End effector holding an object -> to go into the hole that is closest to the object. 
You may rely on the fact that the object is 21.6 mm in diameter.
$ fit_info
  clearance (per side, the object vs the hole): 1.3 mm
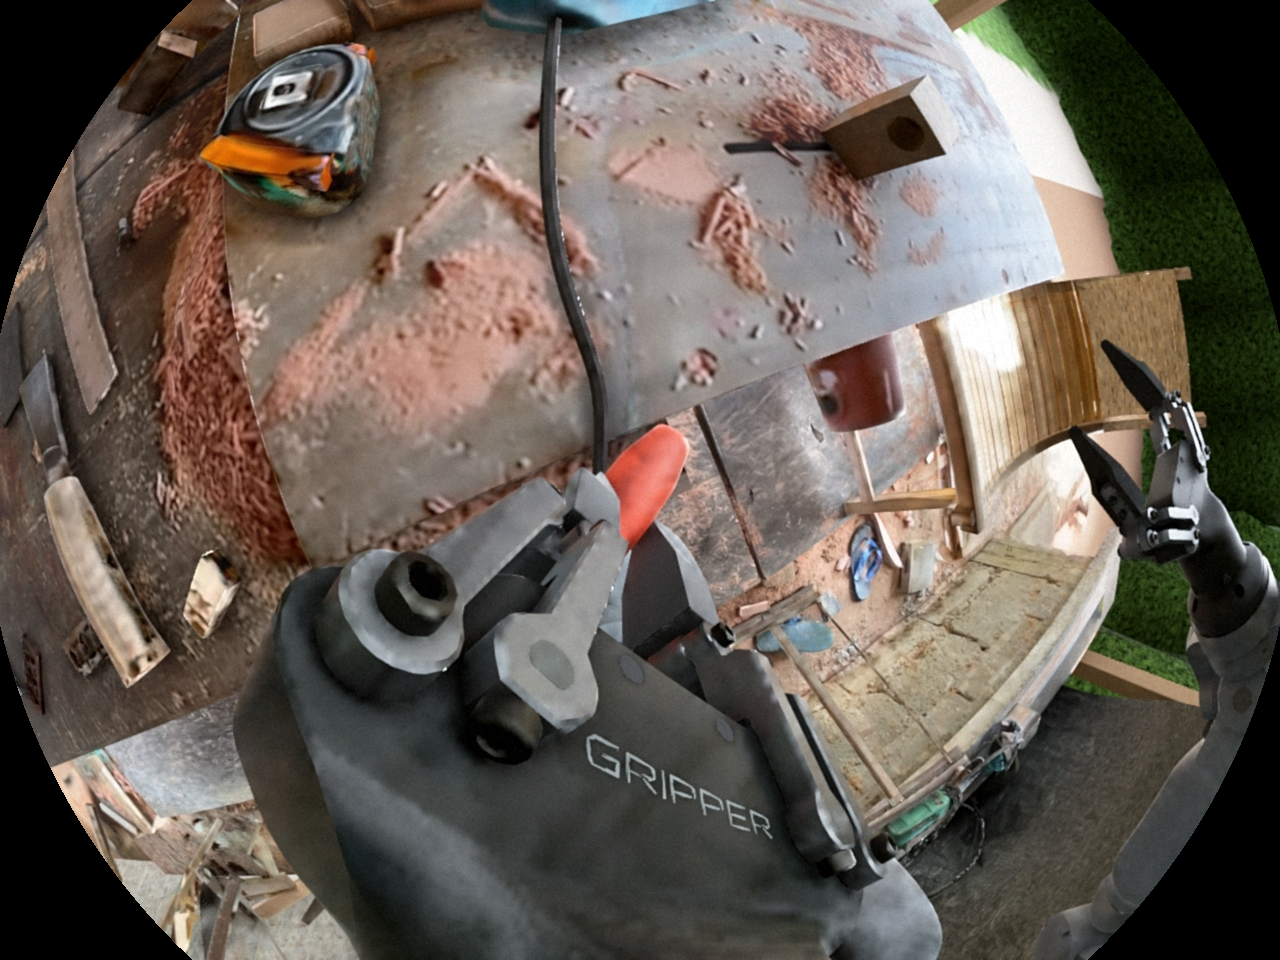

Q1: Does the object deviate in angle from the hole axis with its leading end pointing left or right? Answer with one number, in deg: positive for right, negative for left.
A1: -1

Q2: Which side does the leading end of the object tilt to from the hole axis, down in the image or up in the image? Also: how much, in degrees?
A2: Down, 15°

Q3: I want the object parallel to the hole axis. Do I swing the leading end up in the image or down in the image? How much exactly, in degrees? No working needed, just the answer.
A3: Up, 15°

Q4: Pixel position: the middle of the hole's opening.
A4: [905, 134]

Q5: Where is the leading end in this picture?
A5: [672, 438]

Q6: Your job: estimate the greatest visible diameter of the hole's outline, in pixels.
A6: 42 px

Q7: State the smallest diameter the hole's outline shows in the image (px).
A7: 31 px

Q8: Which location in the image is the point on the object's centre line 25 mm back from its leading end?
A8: [630, 493]

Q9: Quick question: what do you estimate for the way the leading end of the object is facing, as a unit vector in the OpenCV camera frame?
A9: [0.57, -0.75, 0.35]

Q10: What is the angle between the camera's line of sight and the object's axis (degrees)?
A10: 63°

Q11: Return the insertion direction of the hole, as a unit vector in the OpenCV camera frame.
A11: [0.61, -0.79, 0.09]

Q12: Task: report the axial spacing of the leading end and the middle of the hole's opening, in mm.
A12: 236 mm

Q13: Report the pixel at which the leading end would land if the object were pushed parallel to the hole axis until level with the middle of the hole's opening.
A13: [905, 134]

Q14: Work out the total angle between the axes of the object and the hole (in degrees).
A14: 15°
